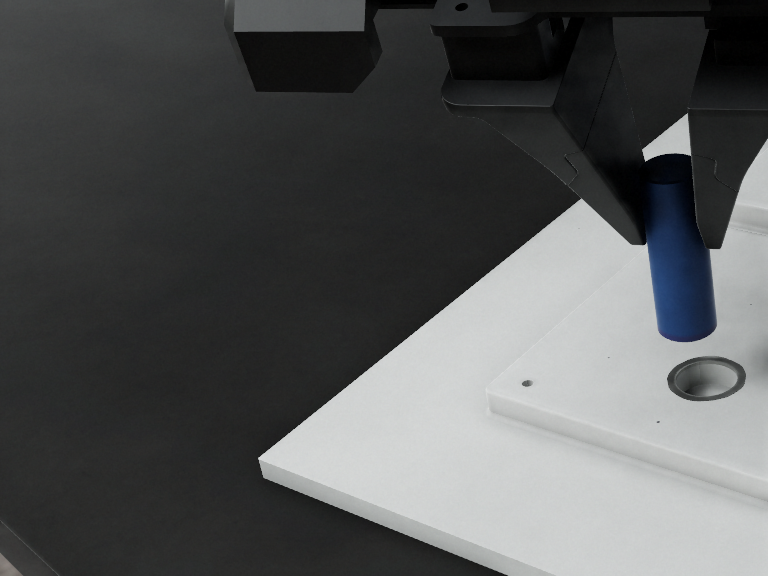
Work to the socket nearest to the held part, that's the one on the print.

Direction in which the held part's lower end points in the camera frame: [0.18, 0.84, 0.52]
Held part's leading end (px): (687, 326)
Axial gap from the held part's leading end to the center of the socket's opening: 2.2 cm
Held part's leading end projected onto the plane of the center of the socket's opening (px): (694, 393)
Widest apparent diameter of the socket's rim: 62 px
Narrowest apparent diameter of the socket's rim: 35 px
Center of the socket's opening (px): (706, 378)
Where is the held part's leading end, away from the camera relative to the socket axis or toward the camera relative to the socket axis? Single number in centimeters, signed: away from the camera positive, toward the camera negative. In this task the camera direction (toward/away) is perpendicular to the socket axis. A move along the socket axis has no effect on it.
-0.7
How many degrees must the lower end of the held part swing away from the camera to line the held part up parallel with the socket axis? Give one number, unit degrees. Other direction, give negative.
-1
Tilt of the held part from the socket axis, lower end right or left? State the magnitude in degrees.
0 degrees
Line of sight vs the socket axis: 55 degrees
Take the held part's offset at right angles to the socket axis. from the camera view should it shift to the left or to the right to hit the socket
to the right
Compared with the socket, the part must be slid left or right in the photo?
Right
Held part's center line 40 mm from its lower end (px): (674, 198)
